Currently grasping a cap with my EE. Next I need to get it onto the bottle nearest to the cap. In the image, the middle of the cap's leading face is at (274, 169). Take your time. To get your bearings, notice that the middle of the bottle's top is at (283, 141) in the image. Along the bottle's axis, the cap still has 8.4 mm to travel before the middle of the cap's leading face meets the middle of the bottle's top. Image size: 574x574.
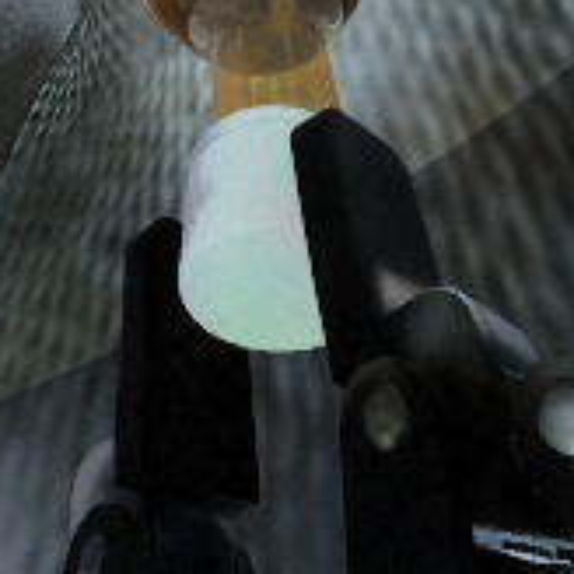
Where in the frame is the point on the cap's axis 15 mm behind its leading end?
(276, 243)
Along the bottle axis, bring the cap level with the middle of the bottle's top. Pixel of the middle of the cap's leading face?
(269, 130)
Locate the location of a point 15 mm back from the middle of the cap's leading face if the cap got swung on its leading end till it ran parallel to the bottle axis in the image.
(284, 248)
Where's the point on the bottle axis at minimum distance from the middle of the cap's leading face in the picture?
(288, 180)
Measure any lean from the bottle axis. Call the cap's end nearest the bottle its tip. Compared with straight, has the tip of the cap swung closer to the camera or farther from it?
farther
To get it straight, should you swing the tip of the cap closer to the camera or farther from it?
closer
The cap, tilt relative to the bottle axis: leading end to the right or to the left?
right
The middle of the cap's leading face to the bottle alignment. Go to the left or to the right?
right
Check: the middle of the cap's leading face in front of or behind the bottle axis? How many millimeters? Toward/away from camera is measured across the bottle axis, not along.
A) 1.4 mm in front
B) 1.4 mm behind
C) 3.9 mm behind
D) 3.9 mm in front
D
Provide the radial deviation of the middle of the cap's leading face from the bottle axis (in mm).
4.5
